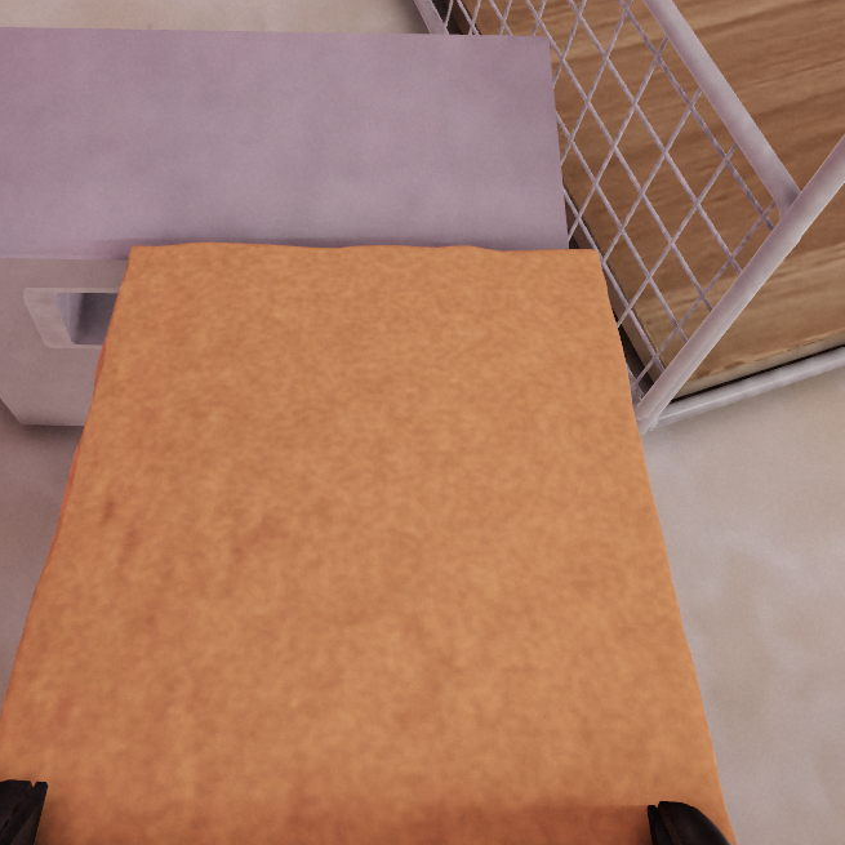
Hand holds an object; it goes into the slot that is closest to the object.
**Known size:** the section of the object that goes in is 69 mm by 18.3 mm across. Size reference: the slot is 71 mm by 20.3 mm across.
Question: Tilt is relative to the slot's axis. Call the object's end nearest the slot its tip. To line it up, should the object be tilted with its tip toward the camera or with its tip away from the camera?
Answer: Tilt it 15° with its tip toward the camera.
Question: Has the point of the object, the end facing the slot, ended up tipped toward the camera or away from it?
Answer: Away from it
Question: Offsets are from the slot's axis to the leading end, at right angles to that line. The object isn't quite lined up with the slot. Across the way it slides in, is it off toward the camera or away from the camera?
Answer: toward
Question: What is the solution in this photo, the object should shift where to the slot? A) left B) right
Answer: A
